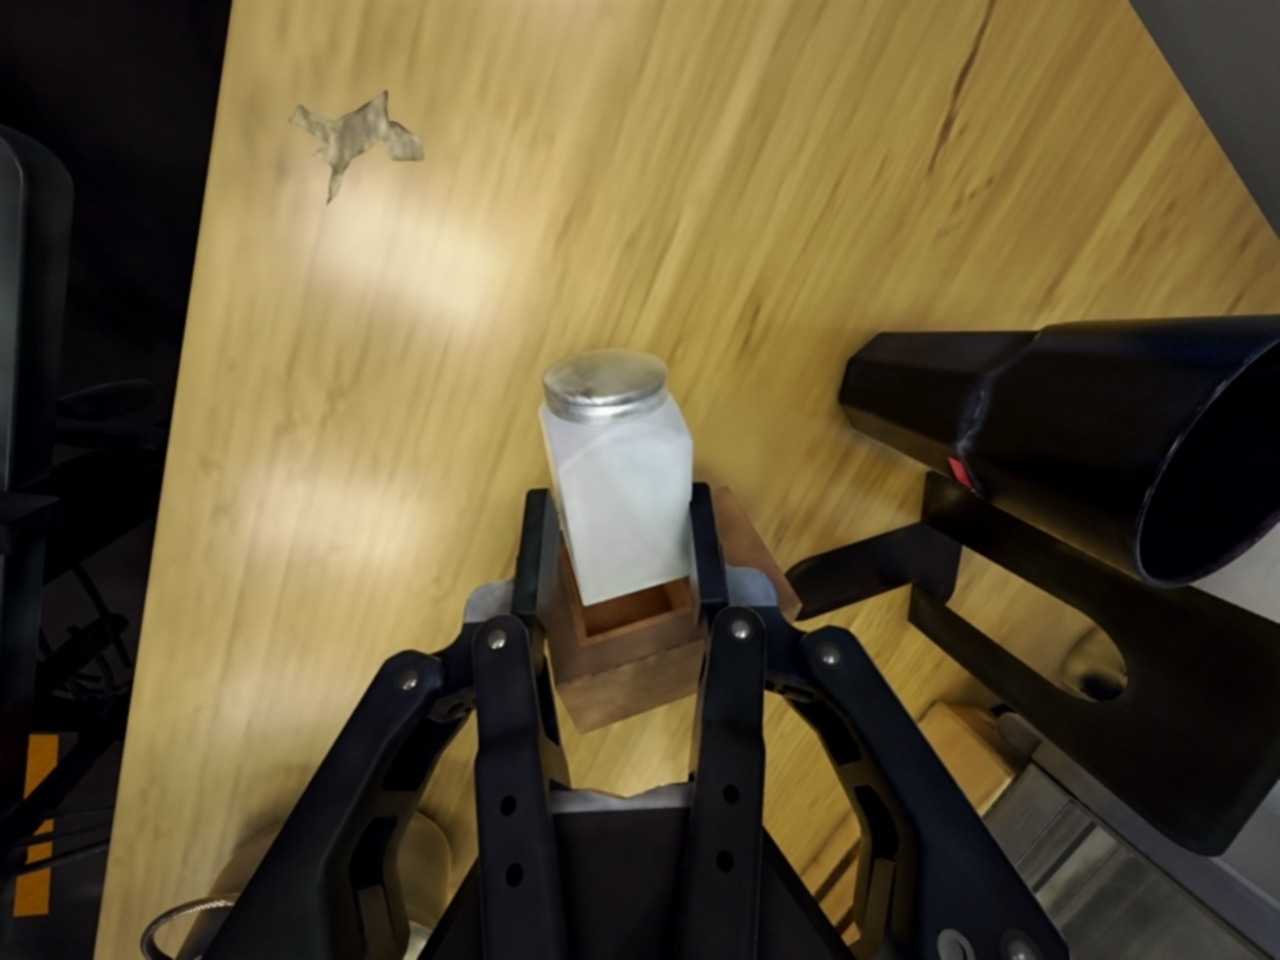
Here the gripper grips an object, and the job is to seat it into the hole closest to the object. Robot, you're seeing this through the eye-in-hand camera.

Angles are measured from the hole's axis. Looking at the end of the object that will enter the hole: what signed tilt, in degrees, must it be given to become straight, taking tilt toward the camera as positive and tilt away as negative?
-11°

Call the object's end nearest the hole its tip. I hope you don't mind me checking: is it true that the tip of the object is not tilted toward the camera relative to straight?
No

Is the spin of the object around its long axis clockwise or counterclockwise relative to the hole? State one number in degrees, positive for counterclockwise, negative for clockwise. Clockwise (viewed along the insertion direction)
1

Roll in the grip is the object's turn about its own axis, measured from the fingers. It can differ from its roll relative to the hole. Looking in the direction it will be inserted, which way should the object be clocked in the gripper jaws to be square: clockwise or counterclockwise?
Clockwise

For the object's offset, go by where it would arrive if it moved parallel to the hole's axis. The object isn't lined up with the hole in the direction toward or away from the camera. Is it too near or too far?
Too far

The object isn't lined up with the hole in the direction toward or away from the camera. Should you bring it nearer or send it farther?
Nearer

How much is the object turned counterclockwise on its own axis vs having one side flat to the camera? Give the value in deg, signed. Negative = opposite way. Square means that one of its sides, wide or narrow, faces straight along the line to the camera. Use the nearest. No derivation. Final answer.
13
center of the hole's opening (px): (625, 575)
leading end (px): (622, 554)
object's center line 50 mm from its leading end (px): (610, 423)
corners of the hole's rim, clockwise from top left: (564, 548), (657, 522), (693, 604), (585, 638)
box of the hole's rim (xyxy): [564, 522, 693, 638]
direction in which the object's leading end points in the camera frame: [0.05, 0.81, 0.59]
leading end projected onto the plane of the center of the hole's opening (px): (624, 568)
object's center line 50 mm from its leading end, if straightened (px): (610, 444)
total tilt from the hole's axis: 11°
